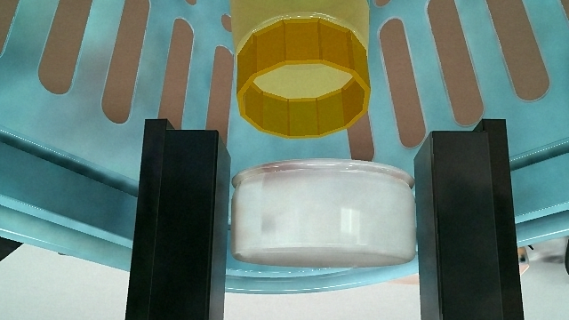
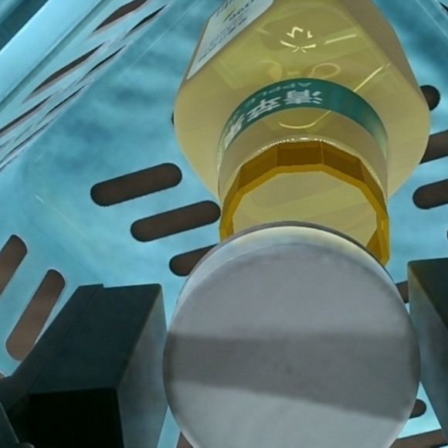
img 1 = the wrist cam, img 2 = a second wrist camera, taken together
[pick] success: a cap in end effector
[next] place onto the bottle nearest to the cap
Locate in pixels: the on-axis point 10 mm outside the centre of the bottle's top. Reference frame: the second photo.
(305, 268)
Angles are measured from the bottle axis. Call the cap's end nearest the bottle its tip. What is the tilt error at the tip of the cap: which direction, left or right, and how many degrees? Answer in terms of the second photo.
Left, 2°
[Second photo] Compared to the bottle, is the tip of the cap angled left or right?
Left.
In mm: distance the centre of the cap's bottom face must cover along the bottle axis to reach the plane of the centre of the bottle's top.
24.3 mm
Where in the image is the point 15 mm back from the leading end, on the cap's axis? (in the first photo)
(322, 251)
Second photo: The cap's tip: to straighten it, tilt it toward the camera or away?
Toward, by 15°.
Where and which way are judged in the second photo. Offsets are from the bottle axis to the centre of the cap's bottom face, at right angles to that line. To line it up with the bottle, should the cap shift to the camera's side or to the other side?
the camera's side
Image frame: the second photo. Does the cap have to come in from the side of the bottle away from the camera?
Yes
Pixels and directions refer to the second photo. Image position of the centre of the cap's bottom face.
(289, 335)
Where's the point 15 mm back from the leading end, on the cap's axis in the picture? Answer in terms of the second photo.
(291, 368)
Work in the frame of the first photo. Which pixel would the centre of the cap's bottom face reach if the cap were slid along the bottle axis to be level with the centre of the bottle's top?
(316, 91)
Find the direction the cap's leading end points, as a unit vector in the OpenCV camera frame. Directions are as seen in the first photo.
[0.02, -0.96, 0.26]
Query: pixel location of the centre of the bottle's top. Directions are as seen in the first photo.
(303, 103)
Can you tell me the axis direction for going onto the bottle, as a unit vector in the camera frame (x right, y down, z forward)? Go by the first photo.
[-0.02, -0.86, 0.50]
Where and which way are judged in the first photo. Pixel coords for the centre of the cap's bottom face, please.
(322, 181)
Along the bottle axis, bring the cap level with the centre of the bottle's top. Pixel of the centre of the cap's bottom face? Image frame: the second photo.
(289, 264)
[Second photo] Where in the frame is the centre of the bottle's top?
(304, 243)
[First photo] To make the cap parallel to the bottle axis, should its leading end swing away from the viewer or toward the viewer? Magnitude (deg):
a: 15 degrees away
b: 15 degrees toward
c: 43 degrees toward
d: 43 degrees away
a
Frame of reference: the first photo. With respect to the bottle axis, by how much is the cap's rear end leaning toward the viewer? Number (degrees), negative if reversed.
-15
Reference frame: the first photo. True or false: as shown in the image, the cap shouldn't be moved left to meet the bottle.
False
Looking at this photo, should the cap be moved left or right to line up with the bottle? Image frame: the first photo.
It should be moved left.
